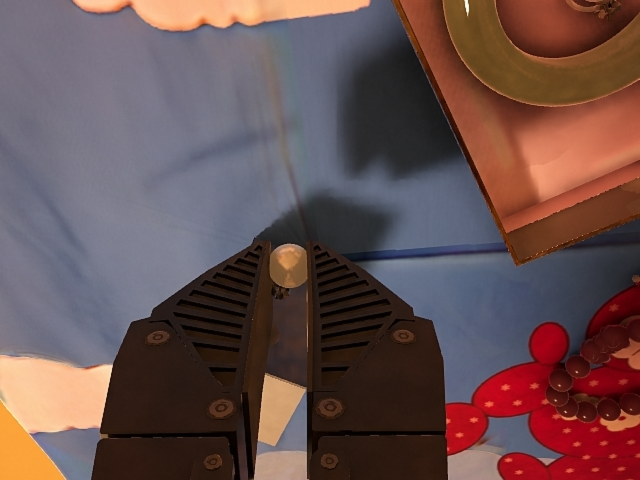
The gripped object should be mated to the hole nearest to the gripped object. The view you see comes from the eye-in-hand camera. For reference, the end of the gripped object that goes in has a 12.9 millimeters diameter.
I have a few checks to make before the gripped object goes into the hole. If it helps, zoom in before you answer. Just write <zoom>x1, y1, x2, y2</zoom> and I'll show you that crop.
<zoom>160, 190, 340, 370</zoom>
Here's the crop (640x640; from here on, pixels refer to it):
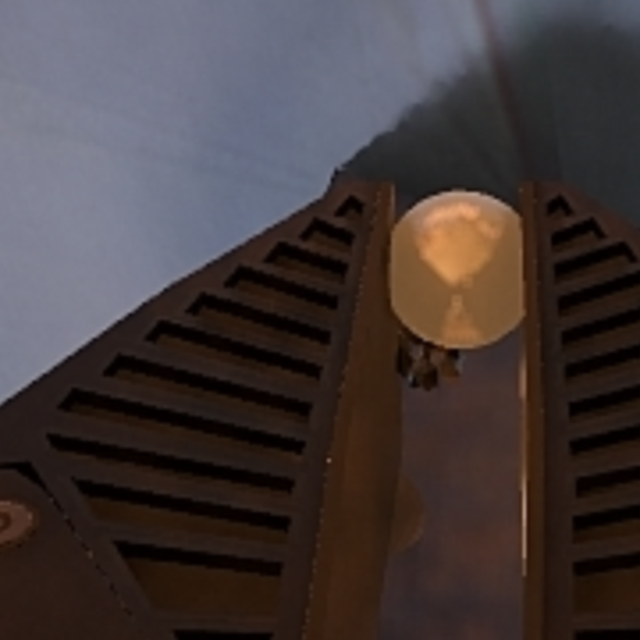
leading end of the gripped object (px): (412, 385)
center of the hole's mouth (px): (357, 501)
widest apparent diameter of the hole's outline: 143 px
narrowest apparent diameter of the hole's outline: 100 px
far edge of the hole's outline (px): (377, 456)
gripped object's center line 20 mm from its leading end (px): (478, 227)
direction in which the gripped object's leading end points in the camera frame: [-0.33, 0.74, 0.59]
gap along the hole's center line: 19 mm
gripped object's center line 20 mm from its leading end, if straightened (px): (486, 218)
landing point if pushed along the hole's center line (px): (350, 529)
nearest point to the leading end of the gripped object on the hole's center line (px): (419, 358)
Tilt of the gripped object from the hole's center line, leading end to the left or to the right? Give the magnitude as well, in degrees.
right, 1°
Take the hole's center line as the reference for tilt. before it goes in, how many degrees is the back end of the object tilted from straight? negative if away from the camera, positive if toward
+5°
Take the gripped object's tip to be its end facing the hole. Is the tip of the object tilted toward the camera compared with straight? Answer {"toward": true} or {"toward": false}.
{"toward": false}
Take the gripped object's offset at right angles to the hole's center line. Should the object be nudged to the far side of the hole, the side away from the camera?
Yes
